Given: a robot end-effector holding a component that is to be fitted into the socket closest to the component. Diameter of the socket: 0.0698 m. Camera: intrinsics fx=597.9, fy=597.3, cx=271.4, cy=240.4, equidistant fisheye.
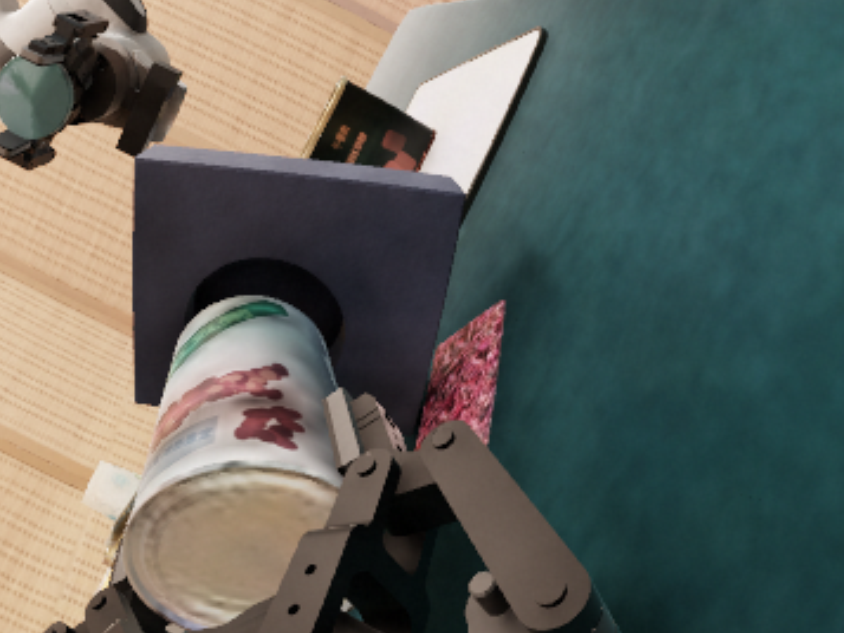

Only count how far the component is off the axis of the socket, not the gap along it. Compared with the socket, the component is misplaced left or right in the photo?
Left
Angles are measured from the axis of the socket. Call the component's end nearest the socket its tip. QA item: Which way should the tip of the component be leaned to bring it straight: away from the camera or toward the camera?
The tip should be leaned 6° toward the camera.
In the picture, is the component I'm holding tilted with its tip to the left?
Yes
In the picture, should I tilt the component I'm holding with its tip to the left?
No
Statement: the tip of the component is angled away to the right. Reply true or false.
false
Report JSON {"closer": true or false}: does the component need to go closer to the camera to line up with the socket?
{"closer": true}
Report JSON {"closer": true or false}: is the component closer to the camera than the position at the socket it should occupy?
{"closer": false}
